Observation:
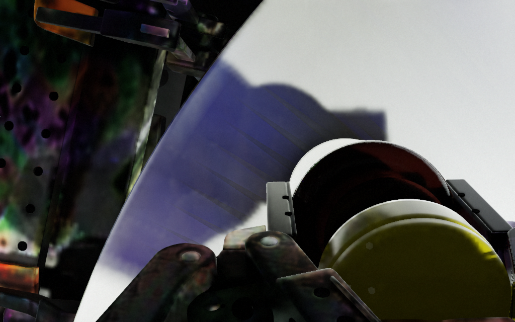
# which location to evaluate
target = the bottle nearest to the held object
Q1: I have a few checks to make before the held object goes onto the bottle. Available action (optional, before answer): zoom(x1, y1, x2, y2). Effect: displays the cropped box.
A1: zoom(215, 22, 515, 322)
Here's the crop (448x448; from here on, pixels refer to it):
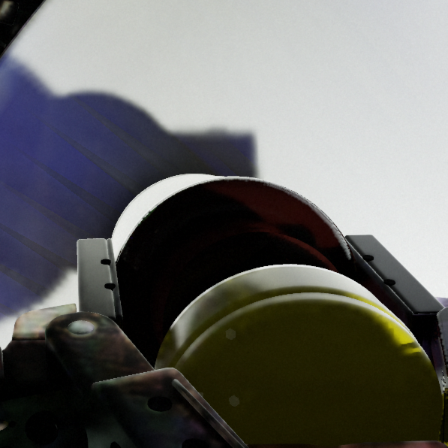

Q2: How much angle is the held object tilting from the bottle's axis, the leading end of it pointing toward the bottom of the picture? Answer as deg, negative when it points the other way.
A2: -16

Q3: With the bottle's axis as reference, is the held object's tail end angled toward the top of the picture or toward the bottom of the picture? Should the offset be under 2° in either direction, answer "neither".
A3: Down

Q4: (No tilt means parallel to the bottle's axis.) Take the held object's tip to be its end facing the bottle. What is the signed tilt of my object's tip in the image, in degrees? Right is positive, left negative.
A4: -3°

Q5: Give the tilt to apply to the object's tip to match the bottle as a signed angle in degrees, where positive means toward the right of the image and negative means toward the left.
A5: +3°

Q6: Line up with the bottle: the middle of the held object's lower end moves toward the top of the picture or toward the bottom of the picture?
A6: Up

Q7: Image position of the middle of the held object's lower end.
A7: (278, 379)

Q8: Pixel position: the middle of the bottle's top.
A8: (258, 327)

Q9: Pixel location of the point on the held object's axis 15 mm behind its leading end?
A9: (305, 436)

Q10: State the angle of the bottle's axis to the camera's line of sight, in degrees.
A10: 16°

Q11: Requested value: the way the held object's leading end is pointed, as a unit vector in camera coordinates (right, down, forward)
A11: [0.00, -0.32, 0.95]

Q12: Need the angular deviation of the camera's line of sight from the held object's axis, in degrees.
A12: 34°

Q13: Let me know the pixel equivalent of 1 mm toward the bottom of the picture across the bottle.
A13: 5.9

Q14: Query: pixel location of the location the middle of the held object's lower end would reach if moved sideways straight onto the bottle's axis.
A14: (268, 338)

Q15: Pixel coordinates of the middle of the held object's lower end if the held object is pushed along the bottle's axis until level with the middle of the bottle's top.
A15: (267, 366)

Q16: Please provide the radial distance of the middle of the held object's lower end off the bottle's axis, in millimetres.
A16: 7 mm
